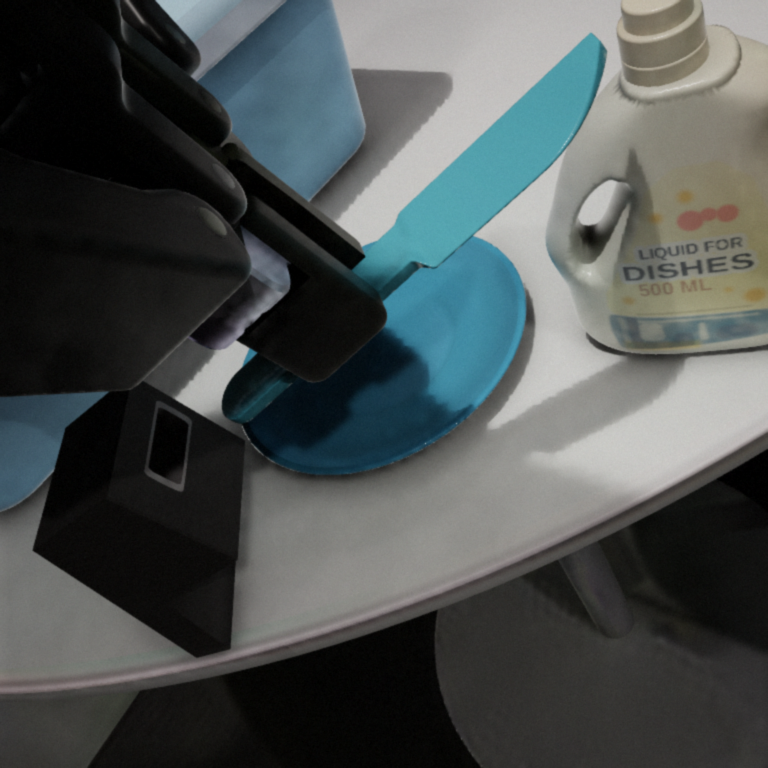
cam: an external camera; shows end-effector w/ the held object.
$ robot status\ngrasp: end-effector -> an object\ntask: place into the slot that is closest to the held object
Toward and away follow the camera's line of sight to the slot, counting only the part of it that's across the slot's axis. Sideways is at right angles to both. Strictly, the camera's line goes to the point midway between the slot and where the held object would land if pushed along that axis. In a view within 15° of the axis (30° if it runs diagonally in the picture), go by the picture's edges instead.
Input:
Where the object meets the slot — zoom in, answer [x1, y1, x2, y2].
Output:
[80, 320, 270, 510]
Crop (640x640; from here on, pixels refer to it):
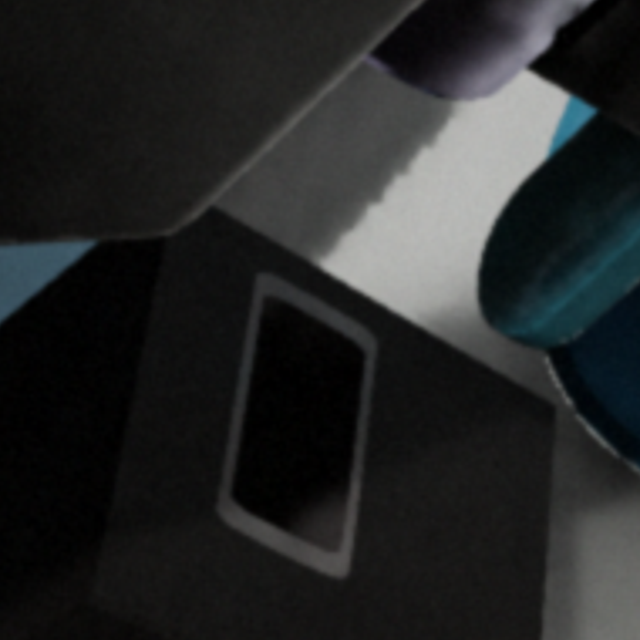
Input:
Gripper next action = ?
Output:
Swing the object's back end 6 deg toward the bottom of the picture and 8 deg nearer to the camera, pivoting on its leading end. Turn it 5 deg clockwise, as seen from its back end. Then slide it straight in.
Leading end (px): (492, 310)
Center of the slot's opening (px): (301, 421)
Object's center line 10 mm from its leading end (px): (595, 215)
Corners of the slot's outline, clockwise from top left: (264, 288), (368, 347), (340, 560), (228, 503)
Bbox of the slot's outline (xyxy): [228, 288, 368, 560]
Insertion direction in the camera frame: [-0.75, 0.50, 0.44]
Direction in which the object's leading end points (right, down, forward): [-0.72, 0.61, 0.32]
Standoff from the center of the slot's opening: 1.89 cm
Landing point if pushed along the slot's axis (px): (308, 443)
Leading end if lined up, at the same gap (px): (484, 287)
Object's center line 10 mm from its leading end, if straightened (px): (597, 234)
